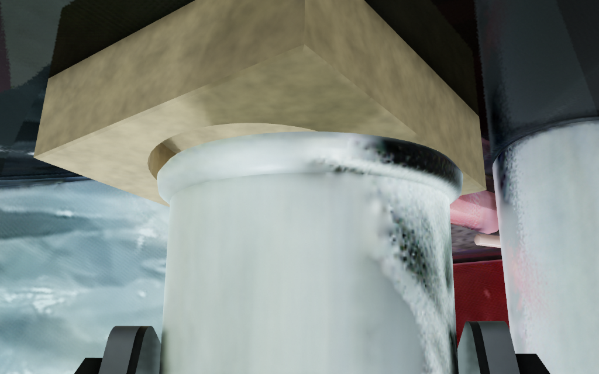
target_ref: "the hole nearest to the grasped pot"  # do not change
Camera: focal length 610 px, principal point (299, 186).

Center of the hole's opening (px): (260, 173)
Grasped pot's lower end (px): (309, 176)
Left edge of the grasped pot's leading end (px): (160, 174)
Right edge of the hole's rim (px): (371, 176)
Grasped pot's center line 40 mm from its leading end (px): (308, 366)
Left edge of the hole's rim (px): (148, 170)
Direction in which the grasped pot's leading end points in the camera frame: [0.01, -0.97, 0.23]
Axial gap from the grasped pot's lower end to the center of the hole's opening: 18.6 mm
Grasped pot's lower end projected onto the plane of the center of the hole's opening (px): (309, 102)
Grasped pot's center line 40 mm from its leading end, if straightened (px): (307, 366)
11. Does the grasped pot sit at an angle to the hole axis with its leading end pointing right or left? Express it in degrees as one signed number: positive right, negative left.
-1
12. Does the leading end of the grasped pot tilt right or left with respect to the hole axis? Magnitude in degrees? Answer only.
Left, 1 degree
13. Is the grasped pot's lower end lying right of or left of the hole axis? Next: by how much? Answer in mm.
Right, 12.2 mm
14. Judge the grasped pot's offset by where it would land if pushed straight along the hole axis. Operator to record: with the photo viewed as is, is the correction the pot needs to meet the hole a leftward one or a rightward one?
Leftward
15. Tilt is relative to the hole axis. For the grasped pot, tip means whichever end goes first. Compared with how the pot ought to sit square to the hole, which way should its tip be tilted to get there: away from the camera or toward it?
Away from the camera
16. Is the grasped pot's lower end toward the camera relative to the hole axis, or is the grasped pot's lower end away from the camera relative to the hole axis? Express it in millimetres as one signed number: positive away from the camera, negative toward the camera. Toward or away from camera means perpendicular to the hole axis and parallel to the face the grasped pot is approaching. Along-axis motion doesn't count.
-44.1
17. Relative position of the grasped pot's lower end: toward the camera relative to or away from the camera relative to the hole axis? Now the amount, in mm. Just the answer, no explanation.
Toward, 44.1 mm
